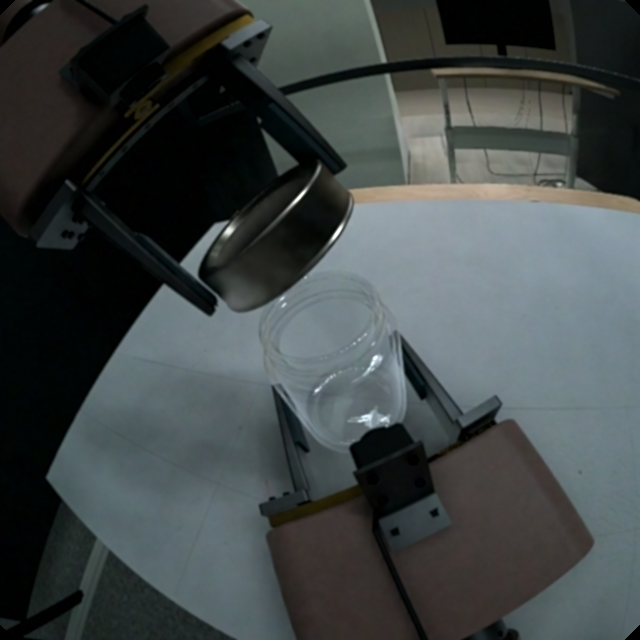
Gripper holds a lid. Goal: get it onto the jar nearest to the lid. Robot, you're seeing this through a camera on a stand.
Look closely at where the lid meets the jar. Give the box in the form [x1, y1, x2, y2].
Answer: [120, 150, 390, 420]
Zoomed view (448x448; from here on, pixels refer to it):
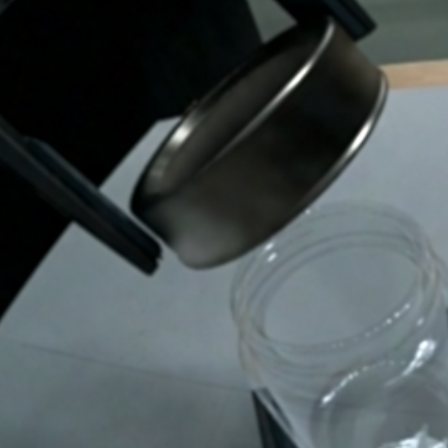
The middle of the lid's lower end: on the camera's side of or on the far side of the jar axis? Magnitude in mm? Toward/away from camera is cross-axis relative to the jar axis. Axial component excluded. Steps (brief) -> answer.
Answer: Bottom at (274, 158), jar at (325, 265)
Gap along the axis ≈ 31.8 mm
Pushed straight on, it lands at (309, 243)
Its miss has a component of 26.9 px away from the camera
Scale that way ≈ 2.21 px/mm
Offset = 26.9 / 2.21 = 12.2 mm
So: 12.2 mm to the far side
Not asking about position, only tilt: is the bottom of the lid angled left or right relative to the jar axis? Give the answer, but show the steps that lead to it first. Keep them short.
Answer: Bottom at (274, 158)
20 mm back along its center line: (222, 107)
If it were straight, that would be at (247, 94)
The difference has a component of 28.2 px left
At about 4.01 px/mm, that's 28.2 / 4.01 = 7.0 mm
Its top leans asin(7.0 / 20) = 20° that way, so its bottom points right
So: right
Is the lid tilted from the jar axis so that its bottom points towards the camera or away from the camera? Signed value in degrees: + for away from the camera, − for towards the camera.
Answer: -8
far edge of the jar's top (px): (301, 208)
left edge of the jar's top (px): (228, 306)
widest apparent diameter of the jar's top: 210 px
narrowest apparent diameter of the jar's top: 144 px
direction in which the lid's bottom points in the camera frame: [0.61, 0.56, 0.56]
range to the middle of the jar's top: 14.5 cm
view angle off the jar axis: 48°
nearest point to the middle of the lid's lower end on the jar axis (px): (290, 178)
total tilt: 22°
